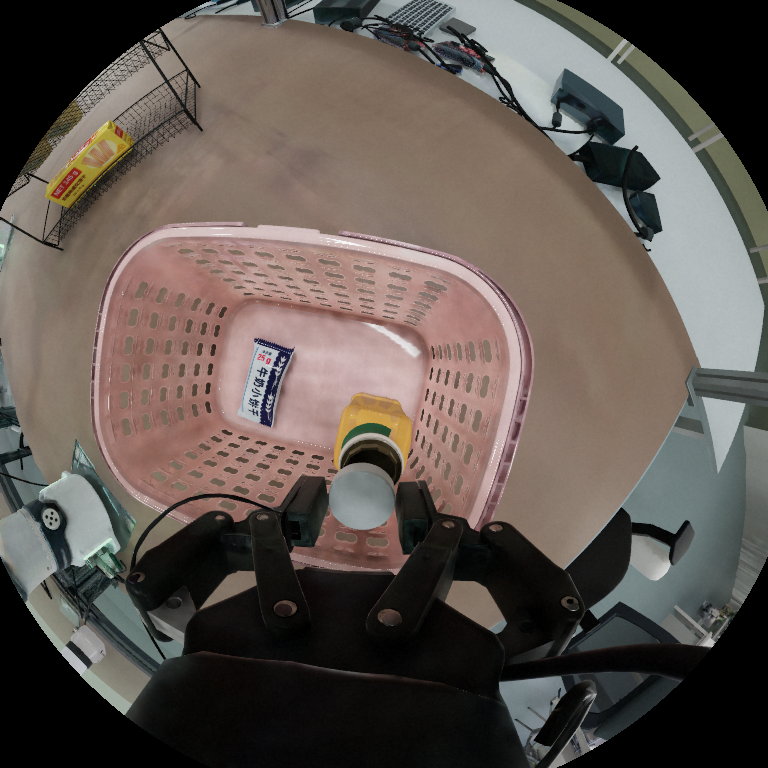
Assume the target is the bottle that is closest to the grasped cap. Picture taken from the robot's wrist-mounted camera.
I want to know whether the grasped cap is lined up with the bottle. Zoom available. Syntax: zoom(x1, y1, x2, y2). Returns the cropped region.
zoom(300, 420, 450, 570)
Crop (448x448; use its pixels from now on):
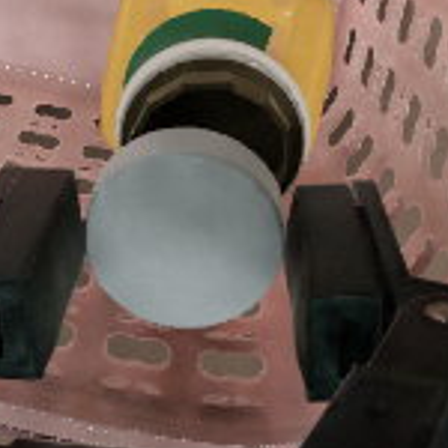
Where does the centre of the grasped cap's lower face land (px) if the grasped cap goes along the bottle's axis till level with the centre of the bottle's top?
[187, 211]
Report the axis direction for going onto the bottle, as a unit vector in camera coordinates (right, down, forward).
[-0.02, -0.08, 1.00]
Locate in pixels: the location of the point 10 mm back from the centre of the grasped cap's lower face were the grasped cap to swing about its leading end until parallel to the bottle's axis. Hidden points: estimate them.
[184, 240]
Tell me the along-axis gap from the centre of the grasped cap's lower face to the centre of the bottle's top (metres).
0.0032 m
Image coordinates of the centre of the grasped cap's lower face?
[186, 217]
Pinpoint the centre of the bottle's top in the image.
[211, 159]
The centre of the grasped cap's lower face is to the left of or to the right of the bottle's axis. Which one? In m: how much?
Left, 0.0039 m
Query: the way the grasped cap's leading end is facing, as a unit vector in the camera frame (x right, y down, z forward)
[-0.02, -0.05, 1.00]
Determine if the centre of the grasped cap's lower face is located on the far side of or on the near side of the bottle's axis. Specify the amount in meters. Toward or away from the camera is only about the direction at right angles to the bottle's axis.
Far side, 0.0119 m
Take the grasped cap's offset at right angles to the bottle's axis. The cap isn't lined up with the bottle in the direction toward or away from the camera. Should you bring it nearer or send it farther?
Nearer
